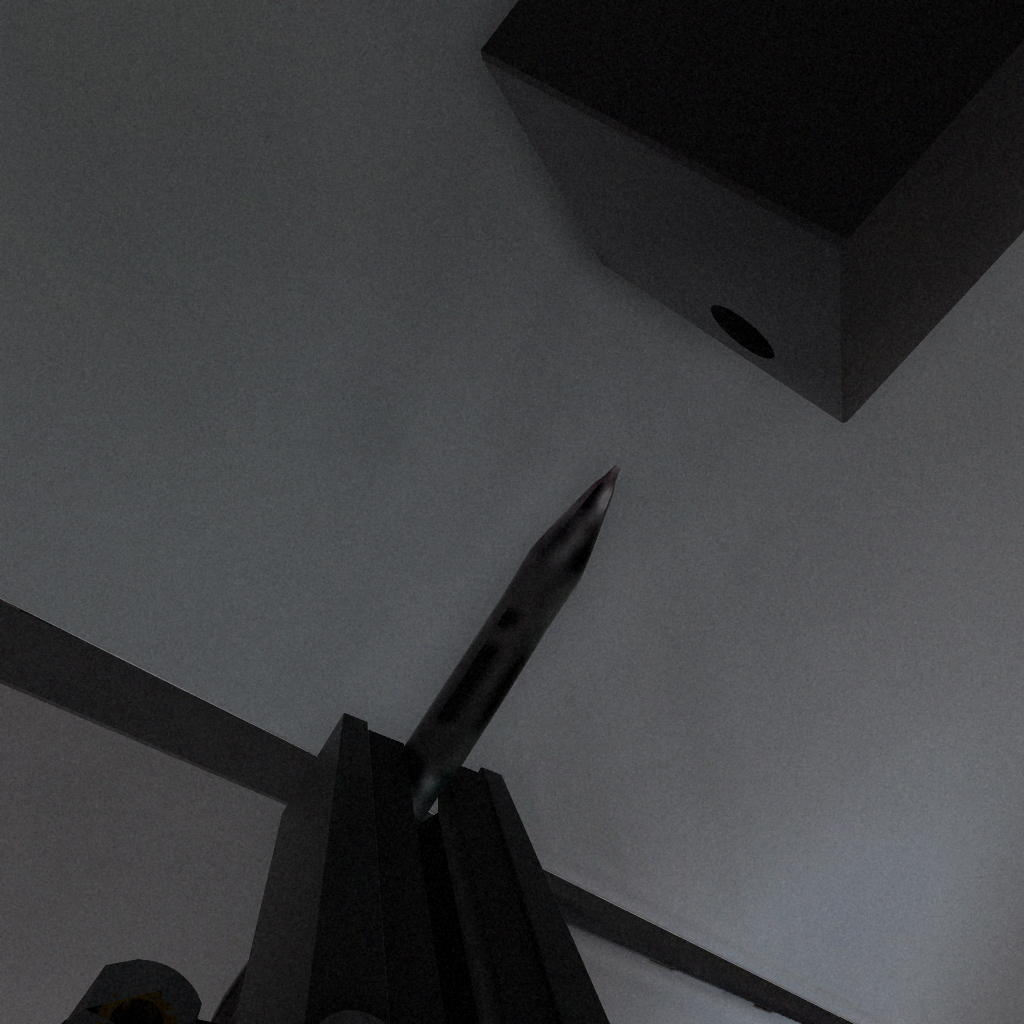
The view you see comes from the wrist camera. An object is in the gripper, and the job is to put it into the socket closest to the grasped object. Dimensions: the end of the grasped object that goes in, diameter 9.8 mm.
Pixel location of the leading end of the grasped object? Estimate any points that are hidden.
[618, 466]
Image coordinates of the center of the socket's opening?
[741, 332]
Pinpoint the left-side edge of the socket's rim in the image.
[710, 306]
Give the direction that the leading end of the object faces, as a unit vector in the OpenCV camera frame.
[0.53, -0.84, -0.12]
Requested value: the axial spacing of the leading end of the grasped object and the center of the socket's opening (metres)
0.0280 m
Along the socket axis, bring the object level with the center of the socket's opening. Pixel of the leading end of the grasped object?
[734, 333]
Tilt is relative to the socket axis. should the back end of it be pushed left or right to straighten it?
left
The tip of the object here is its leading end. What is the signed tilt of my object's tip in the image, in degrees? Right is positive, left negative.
-8.5°
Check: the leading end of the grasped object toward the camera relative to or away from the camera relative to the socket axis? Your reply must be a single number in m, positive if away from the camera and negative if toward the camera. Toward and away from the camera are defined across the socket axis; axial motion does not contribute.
0.0030
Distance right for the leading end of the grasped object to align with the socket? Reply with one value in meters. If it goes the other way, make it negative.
0.0007
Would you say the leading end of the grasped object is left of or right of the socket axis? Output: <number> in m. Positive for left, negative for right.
0.0007
